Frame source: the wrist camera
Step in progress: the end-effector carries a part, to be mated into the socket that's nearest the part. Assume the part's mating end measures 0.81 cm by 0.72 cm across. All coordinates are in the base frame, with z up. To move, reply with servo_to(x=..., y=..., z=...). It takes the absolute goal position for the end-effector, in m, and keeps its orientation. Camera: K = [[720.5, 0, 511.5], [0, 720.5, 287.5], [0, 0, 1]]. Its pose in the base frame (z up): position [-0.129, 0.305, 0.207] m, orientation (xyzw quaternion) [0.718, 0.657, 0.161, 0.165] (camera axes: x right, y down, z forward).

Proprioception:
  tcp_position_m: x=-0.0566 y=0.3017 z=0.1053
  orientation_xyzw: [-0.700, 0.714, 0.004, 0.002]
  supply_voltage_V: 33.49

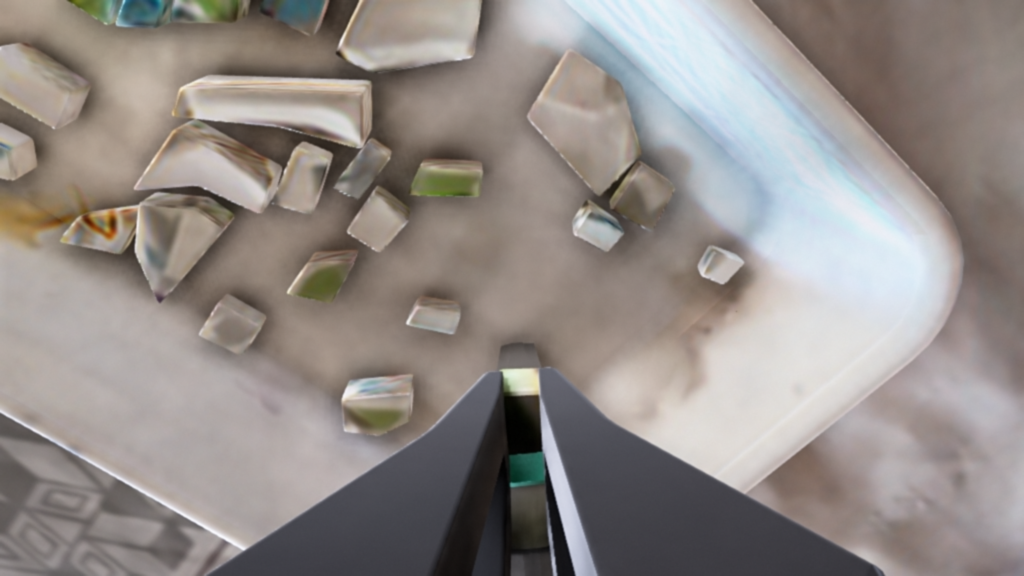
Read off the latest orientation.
[-0.700, 0.714, 0.004, 0.002]
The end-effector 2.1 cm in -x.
servo_to(x=-0.0776, y=0.3017, z=0.1053)
